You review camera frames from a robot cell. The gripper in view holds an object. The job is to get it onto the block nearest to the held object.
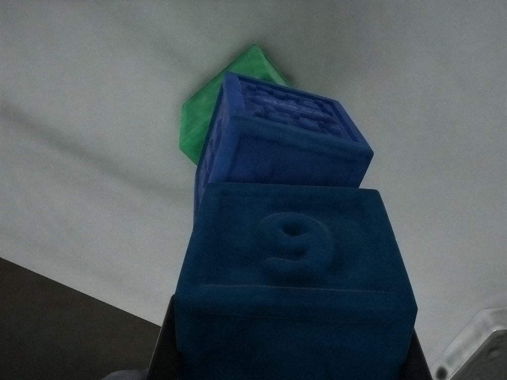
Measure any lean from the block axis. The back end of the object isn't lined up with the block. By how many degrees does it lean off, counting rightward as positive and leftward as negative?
-8°
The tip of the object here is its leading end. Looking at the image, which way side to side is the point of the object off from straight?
Right
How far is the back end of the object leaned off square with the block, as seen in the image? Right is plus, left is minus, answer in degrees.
-8°
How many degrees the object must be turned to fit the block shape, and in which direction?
16° clockwise
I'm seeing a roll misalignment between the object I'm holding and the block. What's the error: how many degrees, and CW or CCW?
16° CCW
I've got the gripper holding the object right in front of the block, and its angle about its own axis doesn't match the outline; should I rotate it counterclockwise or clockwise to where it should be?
Rotate it 16° clockwise.
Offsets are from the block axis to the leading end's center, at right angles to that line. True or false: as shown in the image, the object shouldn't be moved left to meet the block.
True
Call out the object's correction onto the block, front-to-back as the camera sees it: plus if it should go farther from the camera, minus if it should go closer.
-8.8 mm
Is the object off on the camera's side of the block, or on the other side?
the other side
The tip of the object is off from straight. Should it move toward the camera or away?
toward
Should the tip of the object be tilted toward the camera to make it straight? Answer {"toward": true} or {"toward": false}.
{"toward": true}
